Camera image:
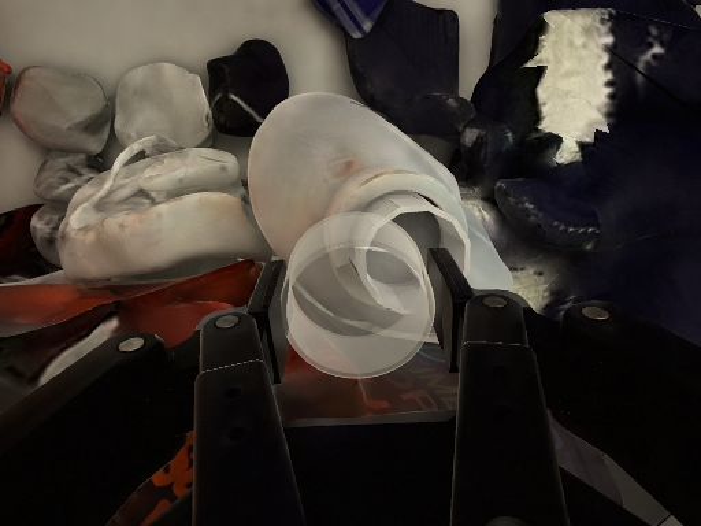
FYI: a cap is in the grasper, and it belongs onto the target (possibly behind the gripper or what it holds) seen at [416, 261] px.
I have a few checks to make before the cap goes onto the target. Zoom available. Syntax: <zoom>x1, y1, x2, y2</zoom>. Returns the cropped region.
<zoom>150, 70, 570, 490</zoom>
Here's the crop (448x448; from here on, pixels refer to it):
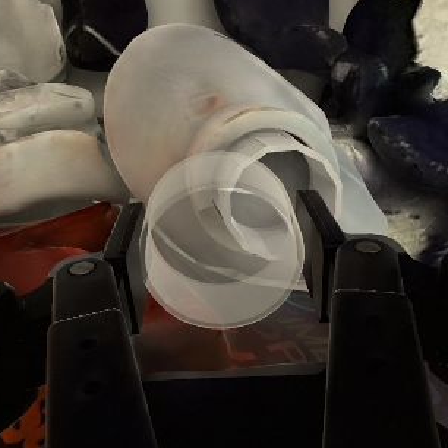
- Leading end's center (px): [219, 222]
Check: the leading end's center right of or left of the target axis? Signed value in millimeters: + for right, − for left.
-21.8
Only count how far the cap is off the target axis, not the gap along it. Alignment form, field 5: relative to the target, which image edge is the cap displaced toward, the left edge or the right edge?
Left edge
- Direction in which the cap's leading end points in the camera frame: [-0.02, -0.37, 0.93]
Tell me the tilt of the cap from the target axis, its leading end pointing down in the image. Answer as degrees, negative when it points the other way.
-5
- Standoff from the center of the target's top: 5.4 mm
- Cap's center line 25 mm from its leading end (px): [222, 260]
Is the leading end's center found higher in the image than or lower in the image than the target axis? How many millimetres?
Lower, 3.7 mm
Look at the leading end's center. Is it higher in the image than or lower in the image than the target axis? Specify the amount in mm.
Lower, 3.7 mm
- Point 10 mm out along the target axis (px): [292, 213]
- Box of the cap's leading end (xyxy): [146, 151, 292, 286]
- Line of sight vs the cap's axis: 24 degrees
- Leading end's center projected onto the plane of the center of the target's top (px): [217, 217]
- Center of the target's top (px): [284, 204]
